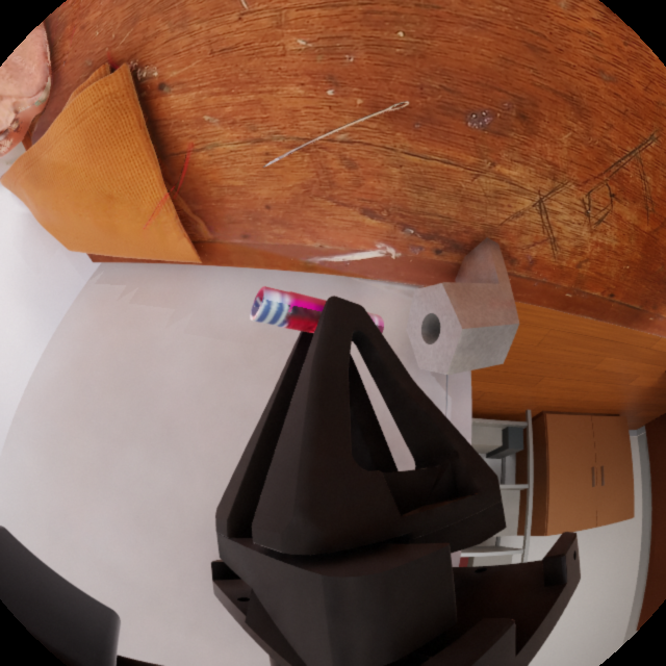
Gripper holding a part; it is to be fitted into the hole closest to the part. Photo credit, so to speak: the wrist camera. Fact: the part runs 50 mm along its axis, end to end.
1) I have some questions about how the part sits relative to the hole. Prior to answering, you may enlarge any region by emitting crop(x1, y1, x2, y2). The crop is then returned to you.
crop(260, 190, 500, 430)
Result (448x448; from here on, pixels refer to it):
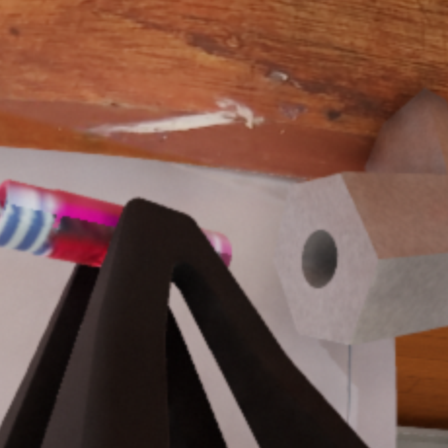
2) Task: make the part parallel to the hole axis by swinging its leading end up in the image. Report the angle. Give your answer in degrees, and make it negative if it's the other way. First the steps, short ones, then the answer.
Leading end at [213, 258]
30 mm back along its center line: [93, 232]
If it were straight, that would be at [76, 269]
The difference has a component of 33.4 px up in the image
At about 5.16 px/mm, that's 33.4 / 5.16 = 6.5 mm
Its back end leans asin(6.5 / 30) = 13° that way, so its leading end points down in the image
Final answer: 13
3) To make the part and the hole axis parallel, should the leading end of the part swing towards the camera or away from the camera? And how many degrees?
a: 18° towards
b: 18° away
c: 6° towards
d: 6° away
a
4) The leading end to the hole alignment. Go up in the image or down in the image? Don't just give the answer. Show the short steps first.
Leading end at [213, 258], hole at [318, 259]
Gap along the axis ≈ 29.8 mm
Pushed straight in, it lands at [324, 250]
Its miss has a component of 8.1 px up in the image
Scale that way ≈ 4.13 px/mm
Offset = 8.1 / 4.13 = 2.0 mm
Final answer: down
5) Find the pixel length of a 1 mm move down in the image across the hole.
4.1
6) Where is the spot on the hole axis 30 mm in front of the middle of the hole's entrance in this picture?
[207, 268]
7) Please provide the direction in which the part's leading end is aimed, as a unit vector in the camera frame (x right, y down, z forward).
[0.82, 0.16, 0.55]
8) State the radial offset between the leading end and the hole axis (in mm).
3.5
